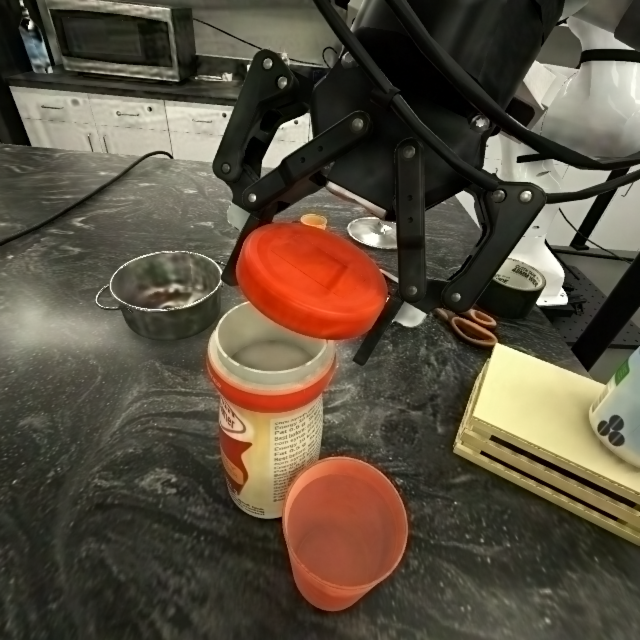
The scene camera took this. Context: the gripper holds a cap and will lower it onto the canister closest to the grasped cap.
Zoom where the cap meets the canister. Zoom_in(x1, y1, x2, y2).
zoom_in(160, 160, 450, 450)
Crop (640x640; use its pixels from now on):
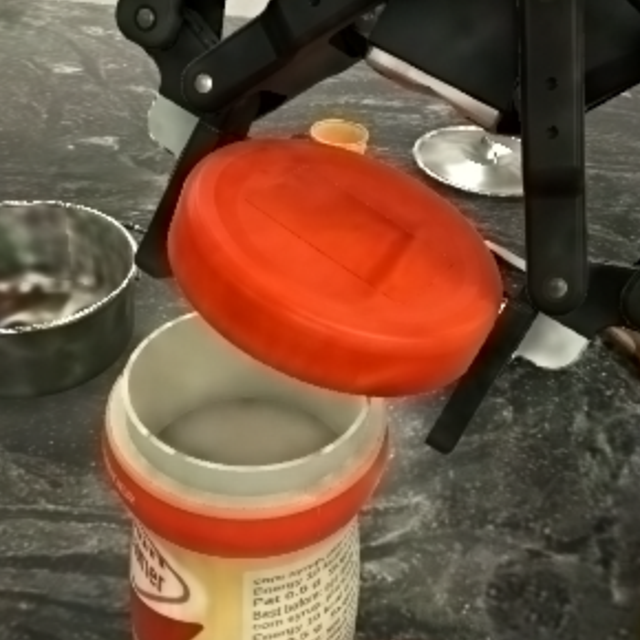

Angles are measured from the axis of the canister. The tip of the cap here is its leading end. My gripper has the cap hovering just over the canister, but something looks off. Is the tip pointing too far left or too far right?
Too far left.

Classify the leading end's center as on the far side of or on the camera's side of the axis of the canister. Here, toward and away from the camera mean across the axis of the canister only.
camera's side

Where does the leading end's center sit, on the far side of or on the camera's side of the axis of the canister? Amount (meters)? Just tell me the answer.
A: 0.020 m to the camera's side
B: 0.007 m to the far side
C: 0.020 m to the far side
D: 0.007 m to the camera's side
D

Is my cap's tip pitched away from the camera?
Yes.

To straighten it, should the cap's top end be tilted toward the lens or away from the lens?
Away from the lens, 2 degrees.

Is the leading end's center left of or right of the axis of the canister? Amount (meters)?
right, 0.018 m

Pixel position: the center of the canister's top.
[249, 378]

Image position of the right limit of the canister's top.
[373, 384]

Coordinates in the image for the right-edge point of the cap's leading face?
[481, 318]

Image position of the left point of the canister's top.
[122, 371]

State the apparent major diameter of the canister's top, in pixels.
250 px

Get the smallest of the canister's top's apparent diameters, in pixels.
165 px

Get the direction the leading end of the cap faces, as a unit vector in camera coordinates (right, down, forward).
[-0.34, 0.71, 0.62]

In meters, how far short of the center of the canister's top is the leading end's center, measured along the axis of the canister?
0.038 m

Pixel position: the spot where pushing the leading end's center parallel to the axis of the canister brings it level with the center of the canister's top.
[320, 400]
